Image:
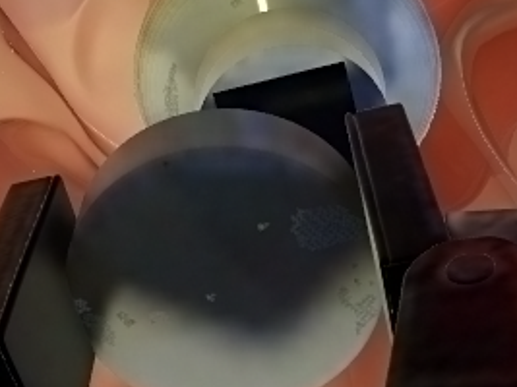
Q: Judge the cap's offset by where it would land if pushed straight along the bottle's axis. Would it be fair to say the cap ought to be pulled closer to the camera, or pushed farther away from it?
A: pulled
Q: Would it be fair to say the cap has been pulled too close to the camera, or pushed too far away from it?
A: pushed
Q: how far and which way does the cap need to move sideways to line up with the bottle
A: 10 mm right
